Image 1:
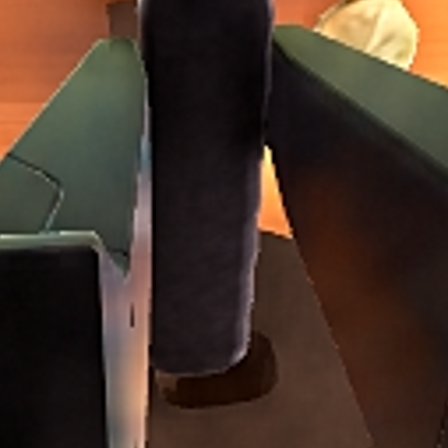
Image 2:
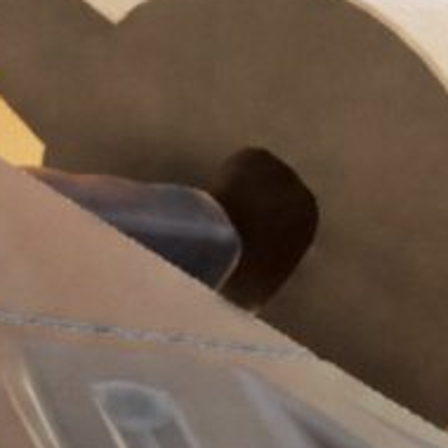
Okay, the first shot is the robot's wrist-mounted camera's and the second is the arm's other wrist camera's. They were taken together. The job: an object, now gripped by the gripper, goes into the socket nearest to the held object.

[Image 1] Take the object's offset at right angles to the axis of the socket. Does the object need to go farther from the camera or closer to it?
Farther from the camera, by 0.6 mm.

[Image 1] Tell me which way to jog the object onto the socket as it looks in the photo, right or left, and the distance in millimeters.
Right, 3.2 millimeters

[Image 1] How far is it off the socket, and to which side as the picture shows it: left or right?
3.2 mm to the left

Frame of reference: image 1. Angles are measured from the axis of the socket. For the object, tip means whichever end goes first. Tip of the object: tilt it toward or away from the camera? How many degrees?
Away, 13.6°

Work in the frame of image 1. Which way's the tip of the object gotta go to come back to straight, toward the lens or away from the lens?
Away
